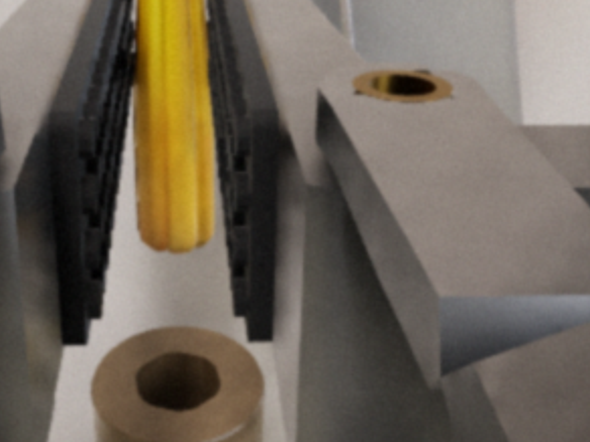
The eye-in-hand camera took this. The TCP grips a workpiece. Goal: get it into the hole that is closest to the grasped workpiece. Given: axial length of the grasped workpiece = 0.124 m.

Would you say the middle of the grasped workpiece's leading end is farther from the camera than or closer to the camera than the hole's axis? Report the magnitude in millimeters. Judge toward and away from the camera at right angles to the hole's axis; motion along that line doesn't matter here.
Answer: 0 mm
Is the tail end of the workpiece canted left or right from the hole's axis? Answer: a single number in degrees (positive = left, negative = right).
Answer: 1
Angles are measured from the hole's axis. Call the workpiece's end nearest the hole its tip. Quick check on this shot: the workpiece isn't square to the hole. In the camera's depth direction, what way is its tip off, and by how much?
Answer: Toward the camera, 6°
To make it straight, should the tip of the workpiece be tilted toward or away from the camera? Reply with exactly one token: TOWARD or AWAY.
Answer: AWAY
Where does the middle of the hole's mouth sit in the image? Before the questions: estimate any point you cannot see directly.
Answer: (177, 380)
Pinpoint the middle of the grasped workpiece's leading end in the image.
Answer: (175, 241)
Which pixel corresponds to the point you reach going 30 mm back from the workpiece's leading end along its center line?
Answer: (171, 65)
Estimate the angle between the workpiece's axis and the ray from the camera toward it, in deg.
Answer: 63°
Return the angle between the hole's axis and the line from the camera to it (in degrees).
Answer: 49°
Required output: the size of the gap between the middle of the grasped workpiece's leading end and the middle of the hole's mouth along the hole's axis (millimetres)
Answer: 29 mm
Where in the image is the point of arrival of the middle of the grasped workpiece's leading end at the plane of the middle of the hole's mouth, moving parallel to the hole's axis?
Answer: (178, 379)
